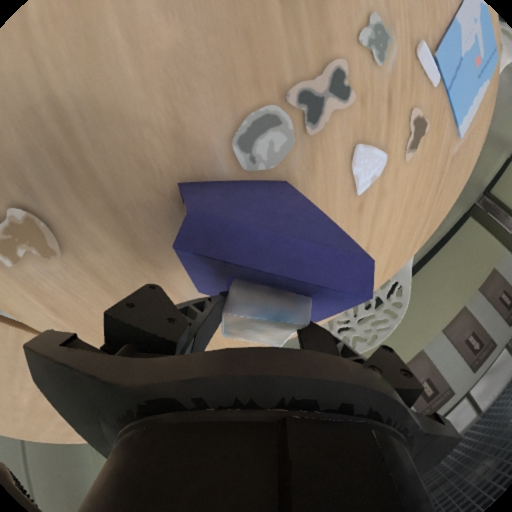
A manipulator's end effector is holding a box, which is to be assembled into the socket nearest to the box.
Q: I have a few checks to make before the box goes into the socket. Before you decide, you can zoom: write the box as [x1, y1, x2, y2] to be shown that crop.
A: [210, 230, 370, 390]
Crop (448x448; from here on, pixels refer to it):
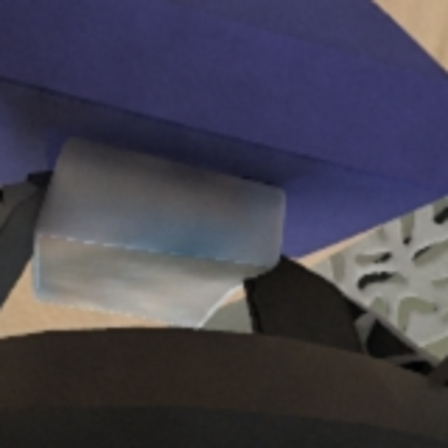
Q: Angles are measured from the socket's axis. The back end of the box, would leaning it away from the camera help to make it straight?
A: Yes
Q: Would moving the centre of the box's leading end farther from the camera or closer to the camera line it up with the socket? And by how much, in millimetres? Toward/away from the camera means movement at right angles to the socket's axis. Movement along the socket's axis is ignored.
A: Unclear from this view: somewhere between 1.0 mm closer and 12.0 mm farther. I'd look again from closer, or from another side.
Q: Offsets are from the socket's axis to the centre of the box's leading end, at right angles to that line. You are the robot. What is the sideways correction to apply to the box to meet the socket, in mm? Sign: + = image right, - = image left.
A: -3.9 mm
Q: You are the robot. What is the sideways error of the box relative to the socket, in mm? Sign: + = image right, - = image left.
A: +3.9 mm
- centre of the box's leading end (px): (153, 215)
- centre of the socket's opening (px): (144, 187)
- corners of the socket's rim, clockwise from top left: (41, 122), (277, 183), (216, 231), (50, 189)
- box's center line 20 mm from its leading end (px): (136, 286)
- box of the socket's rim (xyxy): [41, 122, 277, 231]
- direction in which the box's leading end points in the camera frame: [0.22, -0.77, 0.60]
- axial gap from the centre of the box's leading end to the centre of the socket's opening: 7.2 mm
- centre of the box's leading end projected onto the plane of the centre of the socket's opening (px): (159, 189)
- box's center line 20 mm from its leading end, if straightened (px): (134, 289)
